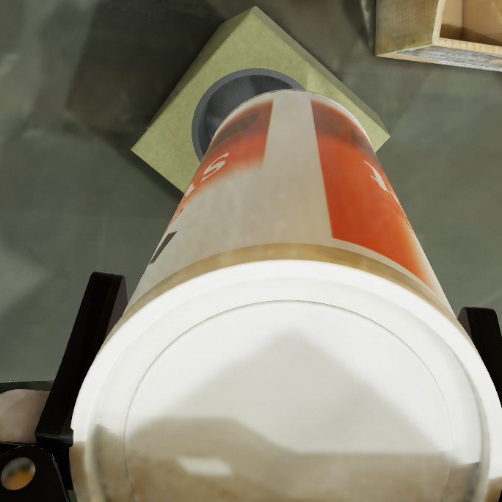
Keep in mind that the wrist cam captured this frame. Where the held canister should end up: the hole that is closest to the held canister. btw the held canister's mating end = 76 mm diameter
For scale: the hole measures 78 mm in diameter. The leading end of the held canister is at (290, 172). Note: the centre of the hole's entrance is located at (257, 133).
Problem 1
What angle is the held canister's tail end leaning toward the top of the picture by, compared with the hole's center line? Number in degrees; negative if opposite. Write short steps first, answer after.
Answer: Leading end at (290, 172)
50 mm back along its center line: (290, 211)
If it were straight, that would be at (290, 214)
The difference has a component of 2.9 px toward the top of the picture
At about 2.53 px/mm, that's 2.9 / 2.53 = 1.1 mm
Its tail end leans asin(1.1 / 50) = 1° that way, so its leading end points toward the bottom of the picture
=> 1

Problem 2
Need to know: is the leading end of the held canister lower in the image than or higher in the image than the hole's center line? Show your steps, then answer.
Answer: Leading end at (290, 172), hole at (257, 133)
Gap along the axis ≈ 137.5 mm
Pushed straight in, it lands at (290, 108)
Its miss has a component of 25.1 px toward the top of the picture
Scale that way ≈ 1.48 px/mm
Offset = 25.1 / 1.48 = 17.0 mm
=> higher

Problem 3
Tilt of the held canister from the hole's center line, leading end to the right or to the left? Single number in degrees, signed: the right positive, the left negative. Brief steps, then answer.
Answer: Leading end at (290, 172)
50 mm back along its center line: (290, 211)
If it were straight, that would be at (290, 214)
The difference has a component of 0.1 px to the left
At about 2.7 px/mm, that's 0.1 / 2.7 = 0.0 mm
Its tail end leans asin(0.0 / 50) = 0° that way
=> 0
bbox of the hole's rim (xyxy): [198, 75, 316, 189]
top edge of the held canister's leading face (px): (290, 88)
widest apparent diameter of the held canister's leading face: 170 px
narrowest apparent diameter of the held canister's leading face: 163 px
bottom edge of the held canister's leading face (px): (290, 252)
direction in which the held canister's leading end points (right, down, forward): [0.00, -0.22, 0.98]
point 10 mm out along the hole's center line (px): (256, 137)
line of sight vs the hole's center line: 15°
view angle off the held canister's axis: 17°
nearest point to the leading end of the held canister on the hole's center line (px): (241, 208)
